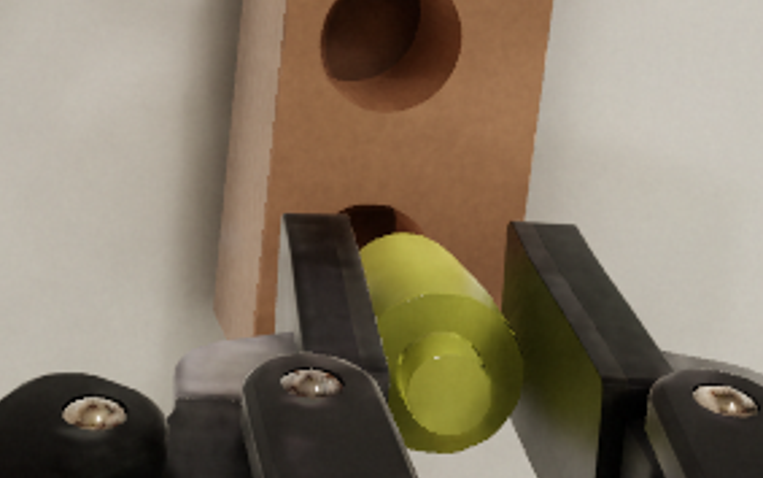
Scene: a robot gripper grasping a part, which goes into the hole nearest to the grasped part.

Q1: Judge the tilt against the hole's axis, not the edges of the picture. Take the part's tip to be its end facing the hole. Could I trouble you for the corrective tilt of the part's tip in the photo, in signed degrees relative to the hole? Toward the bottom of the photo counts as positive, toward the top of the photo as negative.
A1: -3°
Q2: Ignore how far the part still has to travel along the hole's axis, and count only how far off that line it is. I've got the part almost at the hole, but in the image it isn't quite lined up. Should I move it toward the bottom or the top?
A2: bottom
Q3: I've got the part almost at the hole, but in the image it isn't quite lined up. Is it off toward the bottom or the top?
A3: top
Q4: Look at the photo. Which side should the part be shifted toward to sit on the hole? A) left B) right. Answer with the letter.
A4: B
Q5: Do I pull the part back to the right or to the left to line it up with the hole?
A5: right
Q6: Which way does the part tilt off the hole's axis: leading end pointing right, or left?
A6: right
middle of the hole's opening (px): (365, 273)
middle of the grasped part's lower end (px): (402, 293)
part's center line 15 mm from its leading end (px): (424, 341)
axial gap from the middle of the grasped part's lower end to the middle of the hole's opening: 22 mm
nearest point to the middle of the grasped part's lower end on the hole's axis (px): (418, 342)
